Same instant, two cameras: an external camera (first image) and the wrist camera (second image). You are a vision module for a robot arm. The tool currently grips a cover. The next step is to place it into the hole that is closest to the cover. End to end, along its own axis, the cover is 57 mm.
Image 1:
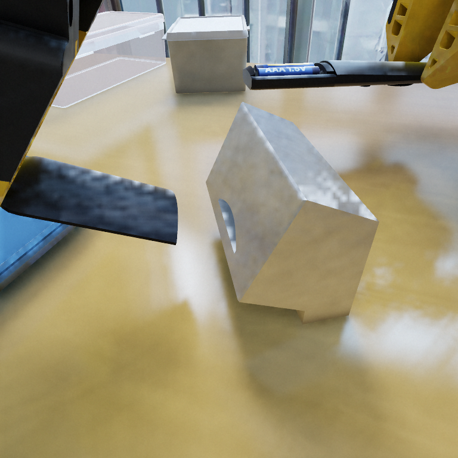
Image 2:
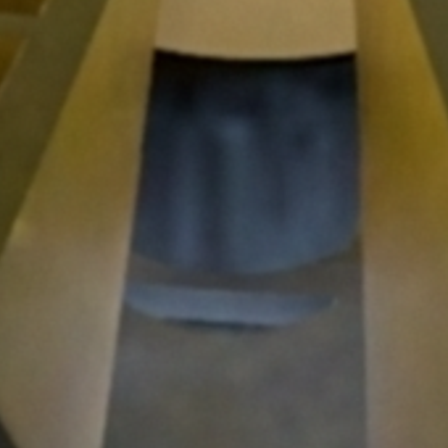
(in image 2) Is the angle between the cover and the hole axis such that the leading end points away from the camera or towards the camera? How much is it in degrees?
Towards, 0.9°
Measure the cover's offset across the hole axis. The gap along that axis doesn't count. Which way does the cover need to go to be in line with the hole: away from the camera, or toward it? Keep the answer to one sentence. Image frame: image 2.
It needs to go toward the camera.
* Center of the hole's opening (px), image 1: [228, 218]
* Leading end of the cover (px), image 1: [175, 210]
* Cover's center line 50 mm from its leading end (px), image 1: [37, 178]
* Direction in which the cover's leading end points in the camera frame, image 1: [0.90, 0.20, 0.39]
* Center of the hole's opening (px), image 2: [217, 310]
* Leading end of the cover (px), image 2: [217, 254]
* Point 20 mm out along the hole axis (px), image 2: [218, 274]
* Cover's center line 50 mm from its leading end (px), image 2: [228, 93]
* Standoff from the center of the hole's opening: 23.6 mm
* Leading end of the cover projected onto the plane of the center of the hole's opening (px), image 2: [216, 298]
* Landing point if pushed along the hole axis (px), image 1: [226, 222]
